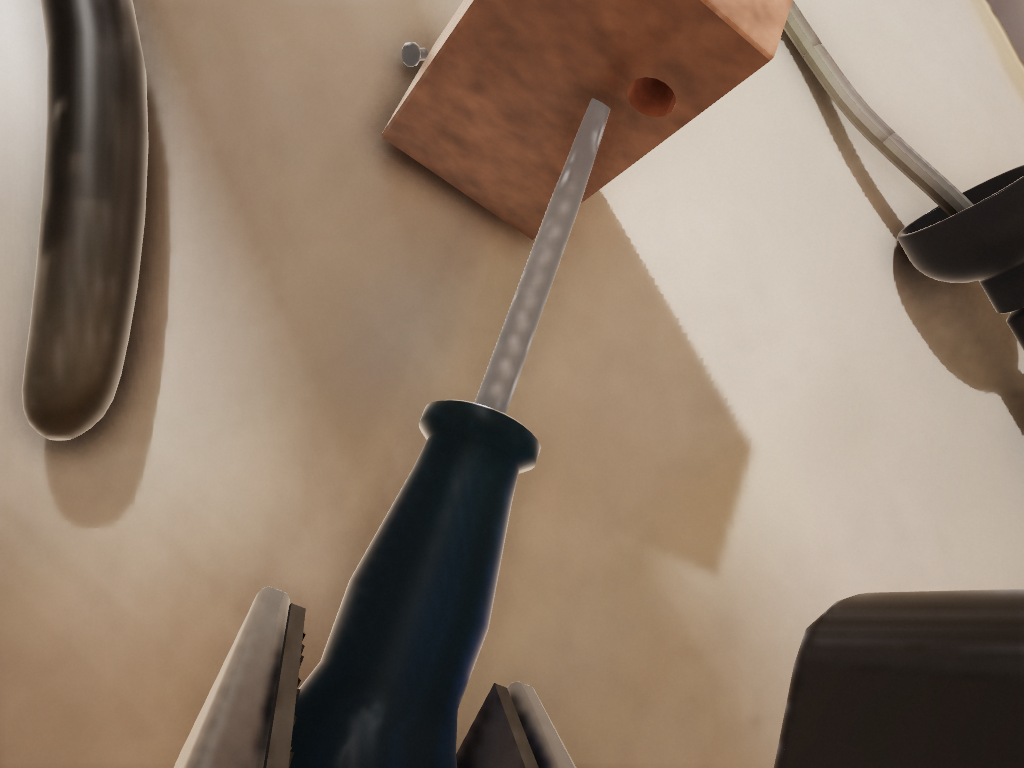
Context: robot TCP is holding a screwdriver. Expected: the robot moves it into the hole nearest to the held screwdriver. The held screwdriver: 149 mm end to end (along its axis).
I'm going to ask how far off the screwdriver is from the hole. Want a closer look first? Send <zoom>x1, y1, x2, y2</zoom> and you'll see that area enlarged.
<zoom>510, 50, 760, 300</zoom>
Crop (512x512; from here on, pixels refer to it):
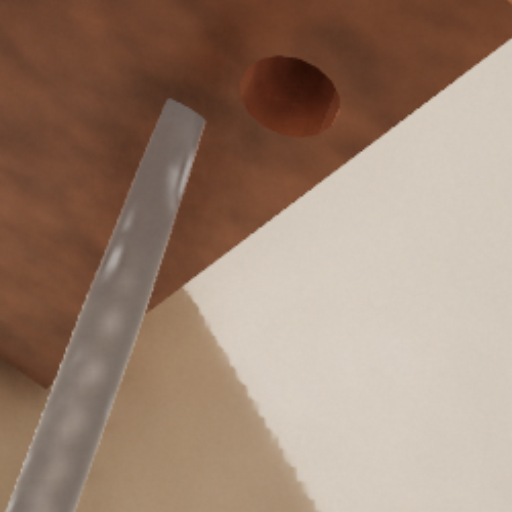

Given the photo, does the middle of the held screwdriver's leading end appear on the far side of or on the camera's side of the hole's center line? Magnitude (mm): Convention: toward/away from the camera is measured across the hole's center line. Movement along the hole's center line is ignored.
far side, 3.9 mm

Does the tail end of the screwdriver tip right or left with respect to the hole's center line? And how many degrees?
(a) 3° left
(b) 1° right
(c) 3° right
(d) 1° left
c

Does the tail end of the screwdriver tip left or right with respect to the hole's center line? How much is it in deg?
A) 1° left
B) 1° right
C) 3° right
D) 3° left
C

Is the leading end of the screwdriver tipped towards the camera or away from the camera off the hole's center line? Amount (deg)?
towards, 1°

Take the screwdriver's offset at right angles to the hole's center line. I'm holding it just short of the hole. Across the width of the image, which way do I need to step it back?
To the right.

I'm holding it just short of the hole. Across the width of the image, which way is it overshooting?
To the left.
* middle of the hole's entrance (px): [289, 97]
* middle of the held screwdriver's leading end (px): [186, 110]
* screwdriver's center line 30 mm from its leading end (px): [87, 381]
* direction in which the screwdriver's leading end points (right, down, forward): [0.31, -0.87, 0.39]
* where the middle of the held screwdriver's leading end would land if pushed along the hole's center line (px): [194, 92]
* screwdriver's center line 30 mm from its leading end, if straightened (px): [69, 371]
